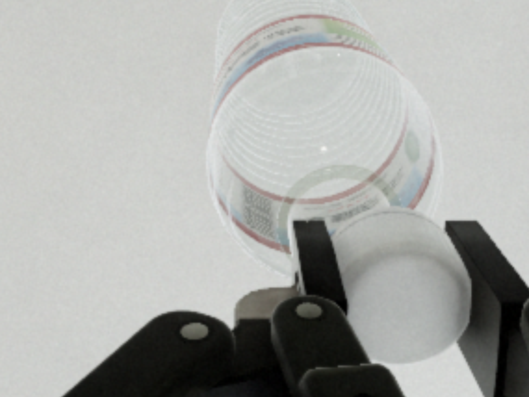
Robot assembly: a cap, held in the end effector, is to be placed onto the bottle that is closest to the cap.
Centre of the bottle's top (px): (340,226)
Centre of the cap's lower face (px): (387,268)
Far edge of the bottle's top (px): (358,278)
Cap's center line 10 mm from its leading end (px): (396,293)
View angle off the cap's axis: 30.1°
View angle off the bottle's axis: 29.0°
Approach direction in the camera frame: [-0.01, -0.33, 0.94]
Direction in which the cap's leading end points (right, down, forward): [0.00, -0.29, 0.96]
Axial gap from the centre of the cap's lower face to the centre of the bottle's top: 18.6 mm
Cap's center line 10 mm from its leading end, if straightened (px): (397,295)
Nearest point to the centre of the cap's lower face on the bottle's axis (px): (352,268)
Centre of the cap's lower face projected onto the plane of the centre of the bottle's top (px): (372,226)
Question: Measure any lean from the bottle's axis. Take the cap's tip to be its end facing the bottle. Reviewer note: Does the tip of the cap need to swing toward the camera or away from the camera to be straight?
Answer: The tip needs to swing 2.7° toward the camera.
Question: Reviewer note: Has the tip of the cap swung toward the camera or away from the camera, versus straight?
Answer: The tip has swung 2.7° away from the camera.
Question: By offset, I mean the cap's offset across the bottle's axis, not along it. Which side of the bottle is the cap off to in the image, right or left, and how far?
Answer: Right, 6.9 mm
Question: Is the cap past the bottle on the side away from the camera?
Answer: Yes
